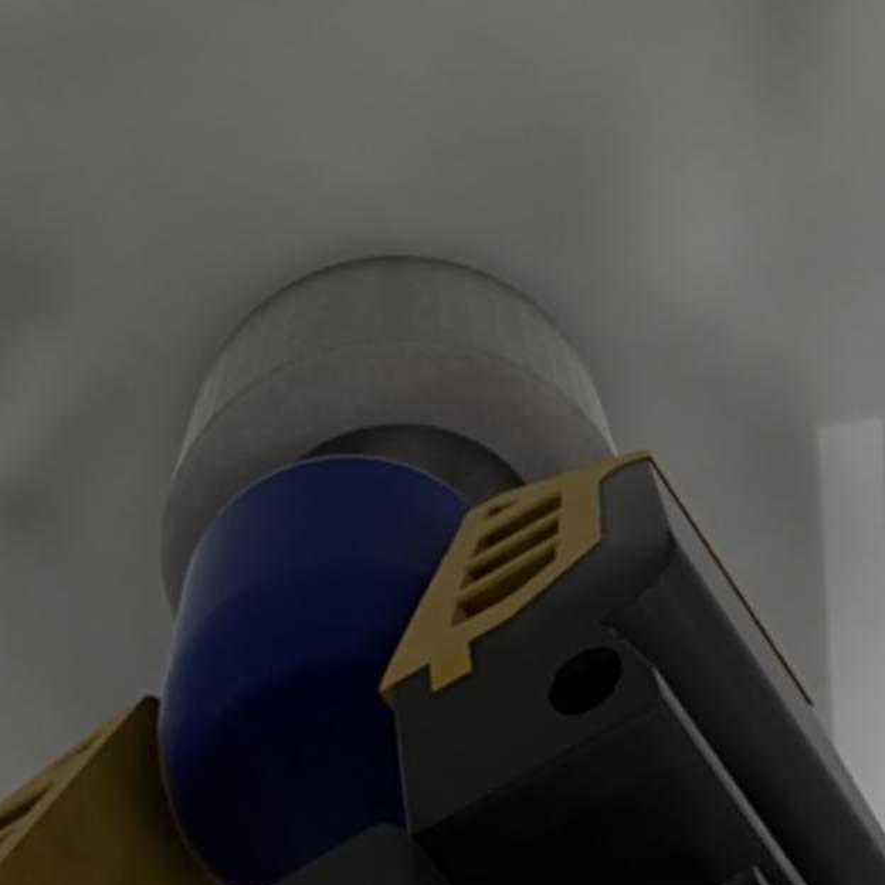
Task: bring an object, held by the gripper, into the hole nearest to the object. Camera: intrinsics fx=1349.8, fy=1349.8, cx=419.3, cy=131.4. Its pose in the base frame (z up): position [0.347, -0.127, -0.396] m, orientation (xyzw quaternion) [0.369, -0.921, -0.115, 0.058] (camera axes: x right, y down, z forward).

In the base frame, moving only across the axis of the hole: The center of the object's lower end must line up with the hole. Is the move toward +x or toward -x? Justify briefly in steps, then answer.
Move to the right ≈ 7.4 mm, along [-0.74, -0.67, 0.00]
Move further from the camera ≈ 5.1 mm, along [-0.67, 0.74, 0.00]
x: 7.4 × -0.74 + 5.1 × -0.67 = -8.9 mm
=> -x
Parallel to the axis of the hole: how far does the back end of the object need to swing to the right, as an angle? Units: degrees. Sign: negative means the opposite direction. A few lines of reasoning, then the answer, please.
Leading end at (347, 594)
30 mm back along its center line: (347, 746)
If it were straight, that would be at (339, 747)
The difference has a component of 7.4 px to the right
At about 8.71 px/mm, that's 7.4 / 8.71 = 0.8 mm
Its back end leans asin(0.8 / 30) = 2° that way, so its leading end points to the left
=> -2
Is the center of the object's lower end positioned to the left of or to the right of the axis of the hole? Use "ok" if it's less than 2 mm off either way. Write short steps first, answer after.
Leading end at (347, 594), hole at (399, 558)
Gap along the axis ≈ 16.7 mm
Pushed straight in, it lands at (350, 528)
Its miss has a component of 49.5 px to the left
Scale that way ≈ 6.72 px/mm
Offset = 49.5 / 6.72 = 7.4 mm
=> left
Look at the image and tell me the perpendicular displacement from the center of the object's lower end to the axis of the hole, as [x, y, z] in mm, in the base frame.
[-8.9, -1.2, 0.0]
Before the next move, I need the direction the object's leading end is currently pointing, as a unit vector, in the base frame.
[0.02, 0.02, -1.00]
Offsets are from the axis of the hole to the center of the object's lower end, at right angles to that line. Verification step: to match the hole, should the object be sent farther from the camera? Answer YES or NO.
YES
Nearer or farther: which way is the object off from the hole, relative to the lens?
Nearer
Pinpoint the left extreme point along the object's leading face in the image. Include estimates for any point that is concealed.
(187, 595)
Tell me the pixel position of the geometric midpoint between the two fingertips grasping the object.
(346, 646)
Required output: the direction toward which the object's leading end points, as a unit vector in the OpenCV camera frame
[-0.05, -0.25, 0.97]
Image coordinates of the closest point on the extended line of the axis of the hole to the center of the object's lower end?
(400, 627)
